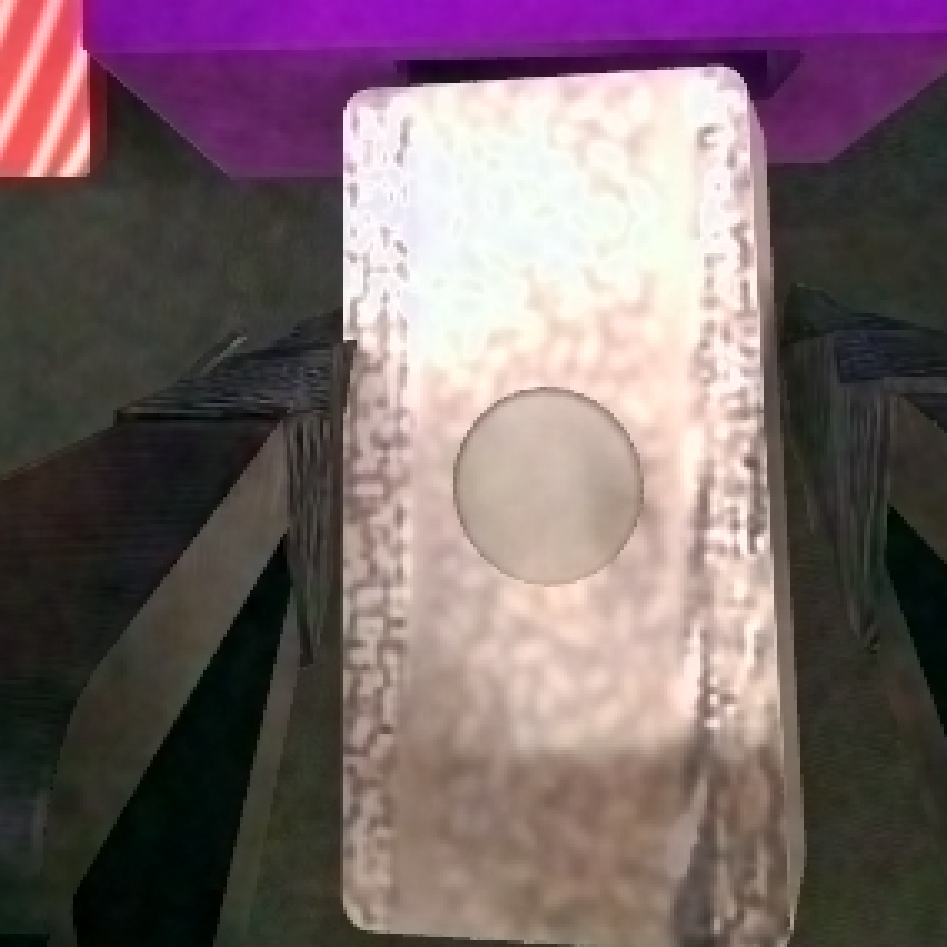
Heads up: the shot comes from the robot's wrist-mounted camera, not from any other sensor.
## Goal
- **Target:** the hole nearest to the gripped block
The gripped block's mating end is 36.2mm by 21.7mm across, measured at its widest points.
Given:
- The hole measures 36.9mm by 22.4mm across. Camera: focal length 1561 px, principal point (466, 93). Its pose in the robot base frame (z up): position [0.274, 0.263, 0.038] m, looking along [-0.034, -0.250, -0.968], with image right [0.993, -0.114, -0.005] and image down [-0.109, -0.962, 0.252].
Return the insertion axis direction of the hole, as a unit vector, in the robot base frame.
[0.08, 0.89, -0.44]

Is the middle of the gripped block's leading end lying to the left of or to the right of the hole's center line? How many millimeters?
3.2 mm left

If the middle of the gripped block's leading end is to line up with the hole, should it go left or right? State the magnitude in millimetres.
3.2 mm right

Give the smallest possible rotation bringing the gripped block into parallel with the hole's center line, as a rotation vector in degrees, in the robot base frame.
[1, 0, 1]

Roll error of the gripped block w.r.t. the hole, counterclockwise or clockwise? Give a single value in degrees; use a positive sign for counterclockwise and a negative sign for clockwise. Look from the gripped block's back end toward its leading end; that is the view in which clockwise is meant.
13.3

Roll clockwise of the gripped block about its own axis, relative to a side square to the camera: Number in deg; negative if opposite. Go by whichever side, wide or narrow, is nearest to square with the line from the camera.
-10.9

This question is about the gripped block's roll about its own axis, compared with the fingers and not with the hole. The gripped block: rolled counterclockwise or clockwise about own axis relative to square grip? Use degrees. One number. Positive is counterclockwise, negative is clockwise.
13.6

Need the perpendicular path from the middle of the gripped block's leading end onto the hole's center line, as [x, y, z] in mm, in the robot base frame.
[3.2, -0.4, -0.2]

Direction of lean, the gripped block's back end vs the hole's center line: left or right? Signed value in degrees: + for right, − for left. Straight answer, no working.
-0.7
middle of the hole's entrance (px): (595, 81)
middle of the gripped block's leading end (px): (561, 102)
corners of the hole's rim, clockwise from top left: (393, 60), (812, 49), (769, 99), (408, 108)
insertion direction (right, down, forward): [-0.02, -0.98, 0.20]
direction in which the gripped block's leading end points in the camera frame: [-0.01, -0.97, 0.22]
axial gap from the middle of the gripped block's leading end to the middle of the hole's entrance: 2.1 mm
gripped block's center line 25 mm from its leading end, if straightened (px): (571, 370)
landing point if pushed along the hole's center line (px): (560, 81)
